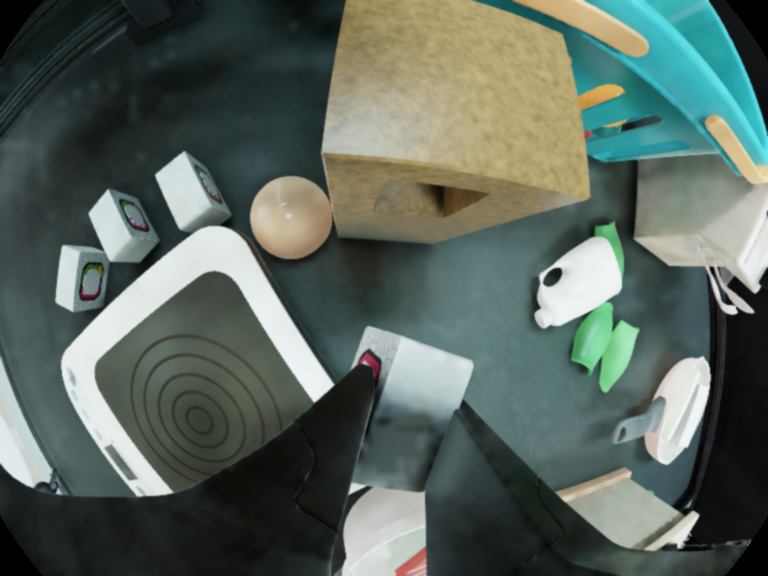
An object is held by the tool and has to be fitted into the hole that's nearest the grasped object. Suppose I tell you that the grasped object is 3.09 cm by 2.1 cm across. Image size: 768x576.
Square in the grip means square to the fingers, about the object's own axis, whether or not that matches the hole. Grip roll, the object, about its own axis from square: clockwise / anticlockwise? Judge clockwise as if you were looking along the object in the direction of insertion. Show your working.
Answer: Across its leading end, its midline runs from (381, 329) to (445, 352)
Square in the fingers, that would run from (379, 329) to (448, 353)
So it's rolled about 10° clockwise
So: Clockwise

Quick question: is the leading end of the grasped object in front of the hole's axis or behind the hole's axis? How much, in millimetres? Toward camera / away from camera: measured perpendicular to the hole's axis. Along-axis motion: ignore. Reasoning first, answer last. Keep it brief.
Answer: Leading end at (415, 341), hole at (422, 202)
Gap along the axis ≈ 35.6 mm
Pushed straight in, it lands at (423, 207)
Its miss has a component of 4.7 px away from the viewer
Scale that way ≈ 0.87 px/mm
Offset = 4.7 / 0.87 = 5.4 mm
So: 5.4 mm behind

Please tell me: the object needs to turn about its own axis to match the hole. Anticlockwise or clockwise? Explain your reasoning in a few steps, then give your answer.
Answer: Across its leading end, its midline runs from (381, 329) to (445, 352)
Matched to the hole, that would run from (380, 329) to (448, 353)
So it's rolled about 9° clockwise
So: Anticlockwise

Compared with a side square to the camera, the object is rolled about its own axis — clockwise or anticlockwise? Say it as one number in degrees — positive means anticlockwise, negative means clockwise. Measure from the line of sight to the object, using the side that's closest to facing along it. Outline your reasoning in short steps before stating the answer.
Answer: Across its leading end, its midline runs from (381, 329) to (445, 352)
Square to the camera, that would run from (379, 329) to (450, 353)
So it's rolled about 24° clockwise
So: -24

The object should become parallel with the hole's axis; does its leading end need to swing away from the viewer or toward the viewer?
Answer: Toward

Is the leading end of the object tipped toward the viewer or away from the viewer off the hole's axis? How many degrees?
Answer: 13° away

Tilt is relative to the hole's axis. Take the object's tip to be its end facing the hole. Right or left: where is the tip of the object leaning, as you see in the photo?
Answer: right

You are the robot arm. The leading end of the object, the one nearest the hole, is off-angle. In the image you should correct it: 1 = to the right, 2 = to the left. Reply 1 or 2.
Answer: 2
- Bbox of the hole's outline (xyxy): [371, 179, 493, 218]
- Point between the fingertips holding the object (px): (395, 393)
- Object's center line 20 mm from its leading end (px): (389, 411)
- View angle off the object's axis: 89°
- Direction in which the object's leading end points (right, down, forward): [0.34, -0.93, 0.14]
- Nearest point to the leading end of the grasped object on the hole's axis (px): (413, 346)
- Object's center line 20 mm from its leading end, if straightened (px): (409, 409)
